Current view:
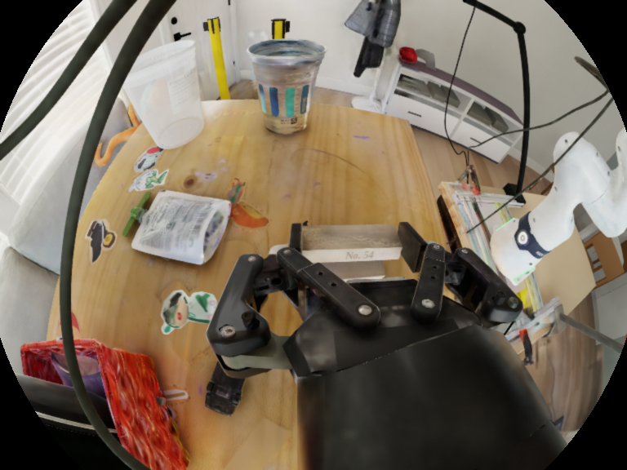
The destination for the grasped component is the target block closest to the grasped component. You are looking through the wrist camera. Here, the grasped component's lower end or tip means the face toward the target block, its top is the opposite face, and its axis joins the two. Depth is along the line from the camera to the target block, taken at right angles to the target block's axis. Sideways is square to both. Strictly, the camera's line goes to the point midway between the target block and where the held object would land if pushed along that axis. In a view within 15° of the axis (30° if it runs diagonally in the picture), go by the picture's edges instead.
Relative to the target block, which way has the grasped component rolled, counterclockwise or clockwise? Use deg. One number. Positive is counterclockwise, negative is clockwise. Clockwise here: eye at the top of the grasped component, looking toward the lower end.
-4

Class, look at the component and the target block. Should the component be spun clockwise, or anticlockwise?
anticlockwise

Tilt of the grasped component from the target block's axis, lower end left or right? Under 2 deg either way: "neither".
Right

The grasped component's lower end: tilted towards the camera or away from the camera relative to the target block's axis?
Towards

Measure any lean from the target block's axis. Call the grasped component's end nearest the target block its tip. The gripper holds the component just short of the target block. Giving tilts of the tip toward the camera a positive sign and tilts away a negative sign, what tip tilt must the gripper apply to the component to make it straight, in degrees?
-13°

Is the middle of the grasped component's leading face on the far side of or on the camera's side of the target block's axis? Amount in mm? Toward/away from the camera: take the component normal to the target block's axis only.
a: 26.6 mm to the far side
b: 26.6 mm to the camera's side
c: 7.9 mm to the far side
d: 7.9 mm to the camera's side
c

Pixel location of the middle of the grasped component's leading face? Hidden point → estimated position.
(349, 249)

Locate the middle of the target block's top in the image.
(341, 265)

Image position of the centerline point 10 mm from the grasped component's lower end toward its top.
(351, 240)

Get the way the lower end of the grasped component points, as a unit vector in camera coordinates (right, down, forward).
[-0.02, 0.70, 0.71]

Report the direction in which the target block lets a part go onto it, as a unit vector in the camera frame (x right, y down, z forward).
[-0.09, 0.46, 0.88]

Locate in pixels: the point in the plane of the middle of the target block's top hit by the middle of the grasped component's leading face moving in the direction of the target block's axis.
(344, 257)

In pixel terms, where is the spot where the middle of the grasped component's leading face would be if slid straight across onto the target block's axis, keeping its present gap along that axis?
(345, 257)

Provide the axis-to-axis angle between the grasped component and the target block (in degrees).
18 deg
